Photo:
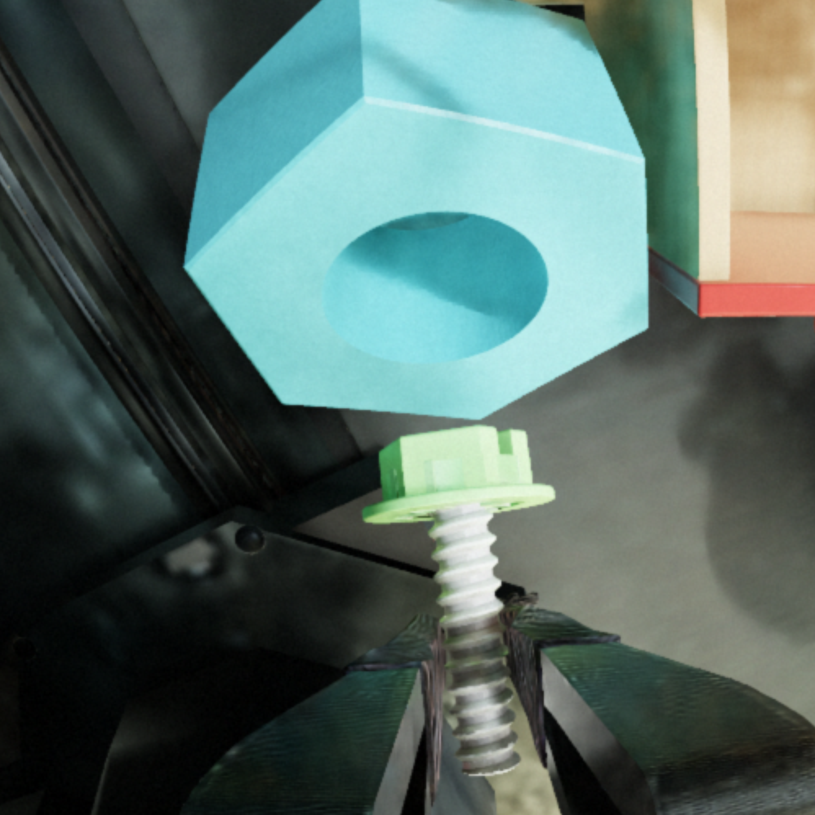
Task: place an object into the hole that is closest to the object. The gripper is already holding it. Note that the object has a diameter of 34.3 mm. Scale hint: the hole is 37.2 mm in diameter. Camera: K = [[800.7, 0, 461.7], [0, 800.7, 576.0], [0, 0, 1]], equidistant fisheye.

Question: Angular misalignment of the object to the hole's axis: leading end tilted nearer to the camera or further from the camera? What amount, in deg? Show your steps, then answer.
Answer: If it were straight, the object would be seen about 58° from end-on
It's seen about 80° from end-on
Its rear end leans 80 - 58 = 22° further from the camera, so its leading end points nearer to the camera
=> 22 degrees nearer
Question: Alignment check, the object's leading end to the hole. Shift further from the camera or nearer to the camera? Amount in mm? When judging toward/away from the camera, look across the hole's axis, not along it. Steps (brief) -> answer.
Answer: Leading end at (450, 440), hole at (435, 295)
Gap along the axis ≈ 13.9 mm
Pushed straight in, it lands at (443, 378)
Its miss has a component of 83.1 px further from the camera
Scale that way ≈ 3.52 px/mm
Offset = 83.1 / 3.52 = 23.6 mm
=> 23.6 mm nearer
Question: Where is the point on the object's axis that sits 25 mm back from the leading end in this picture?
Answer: (467, 578)
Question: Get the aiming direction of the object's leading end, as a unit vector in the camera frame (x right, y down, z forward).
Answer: [-0.12, -0.99, 0.00]
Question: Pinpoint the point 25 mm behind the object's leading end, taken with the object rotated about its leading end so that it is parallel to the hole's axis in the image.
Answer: (466, 568)
